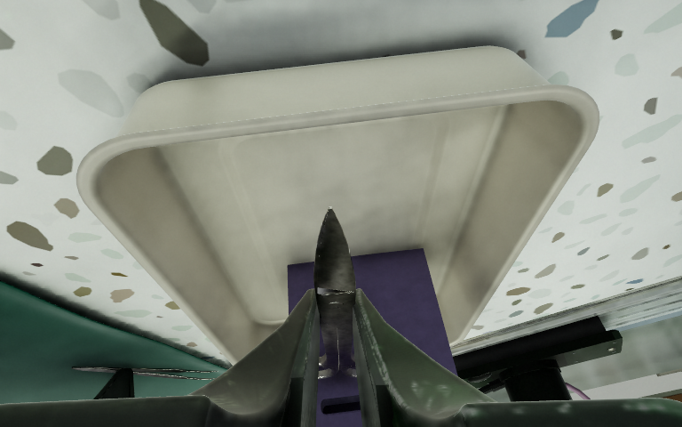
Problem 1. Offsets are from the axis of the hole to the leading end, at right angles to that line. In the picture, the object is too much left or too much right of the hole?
Too much left

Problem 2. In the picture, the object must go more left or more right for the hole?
More right

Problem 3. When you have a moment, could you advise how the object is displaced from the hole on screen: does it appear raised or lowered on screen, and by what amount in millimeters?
Raised, 11 mm

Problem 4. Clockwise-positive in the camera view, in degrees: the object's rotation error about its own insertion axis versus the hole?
5°

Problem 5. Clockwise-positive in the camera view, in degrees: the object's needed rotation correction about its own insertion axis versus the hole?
-5°
